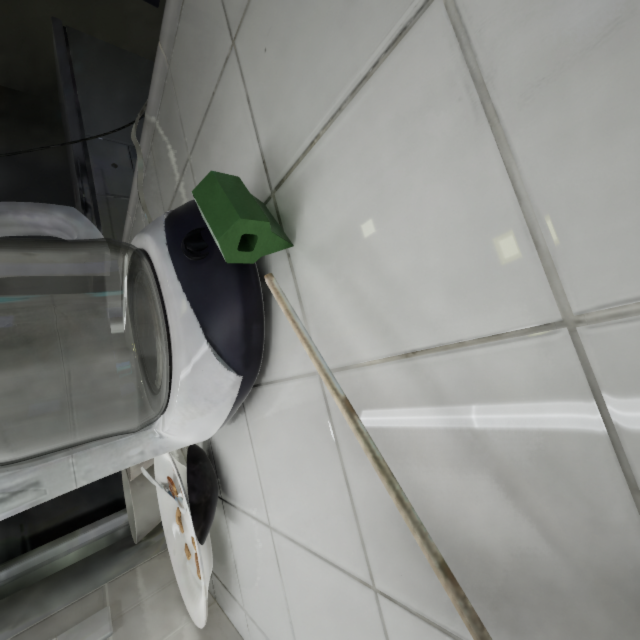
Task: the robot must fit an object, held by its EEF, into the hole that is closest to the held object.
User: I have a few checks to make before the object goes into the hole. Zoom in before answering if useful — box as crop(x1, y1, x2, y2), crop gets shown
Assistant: crop(190, 200, 330, 340)
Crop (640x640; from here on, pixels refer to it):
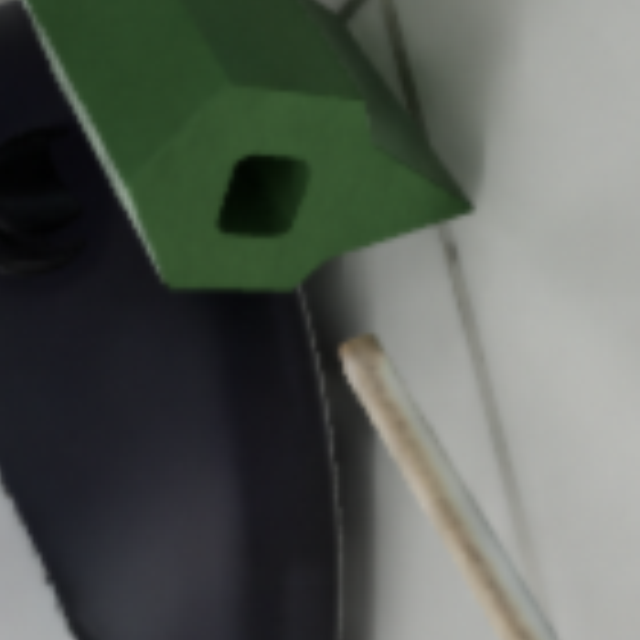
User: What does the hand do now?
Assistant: Roll the object 27 deg clockwise, as seen from its tail end. Then push it straight in.
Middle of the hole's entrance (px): (264, 197)
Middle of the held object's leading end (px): (360, 355)
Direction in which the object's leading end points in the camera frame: [-0.48, -0.75, 0.46]
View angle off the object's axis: 51 deg
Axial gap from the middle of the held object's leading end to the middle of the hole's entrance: 25.5 mm
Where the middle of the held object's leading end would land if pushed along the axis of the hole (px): (266, 198)
